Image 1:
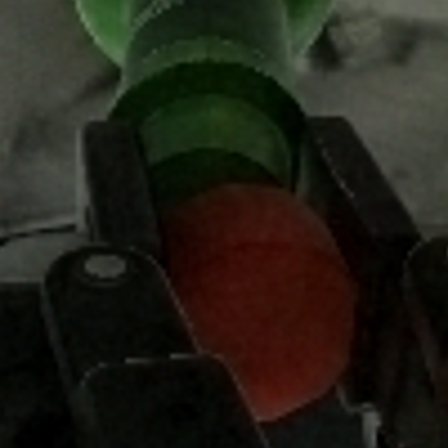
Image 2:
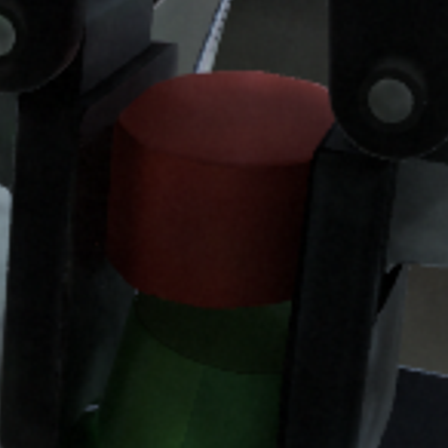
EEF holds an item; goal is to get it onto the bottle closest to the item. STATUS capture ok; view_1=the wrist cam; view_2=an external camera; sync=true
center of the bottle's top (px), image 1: (207, 223)
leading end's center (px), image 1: (235, 273)
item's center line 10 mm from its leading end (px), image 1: (251, 315)
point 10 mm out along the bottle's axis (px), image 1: (206, 271)
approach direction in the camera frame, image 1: [0.14, -0.48, 0.87]
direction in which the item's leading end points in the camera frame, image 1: [-0.02, -0.38, 0.92]
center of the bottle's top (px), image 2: (238, 314)
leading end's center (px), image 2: (228, 247)
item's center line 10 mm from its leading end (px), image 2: (236, 154)
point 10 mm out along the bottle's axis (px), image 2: (266, 219)
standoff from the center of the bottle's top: 4.3 mm
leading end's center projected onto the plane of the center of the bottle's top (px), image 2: (217, 286)
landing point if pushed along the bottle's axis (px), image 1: (235, 252)
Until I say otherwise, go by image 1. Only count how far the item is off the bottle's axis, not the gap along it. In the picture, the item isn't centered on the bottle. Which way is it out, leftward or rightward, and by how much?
Rightward, 3.4 mm
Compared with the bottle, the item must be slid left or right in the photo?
Left
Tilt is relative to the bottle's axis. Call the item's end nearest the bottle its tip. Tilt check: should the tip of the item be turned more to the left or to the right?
right
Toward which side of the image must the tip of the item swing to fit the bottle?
Right
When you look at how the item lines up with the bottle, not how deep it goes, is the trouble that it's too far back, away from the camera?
Yes
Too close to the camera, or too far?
Too far.
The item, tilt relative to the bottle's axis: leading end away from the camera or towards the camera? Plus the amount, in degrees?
6.0 deg away
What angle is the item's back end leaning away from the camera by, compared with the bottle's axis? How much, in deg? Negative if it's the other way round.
-6.0
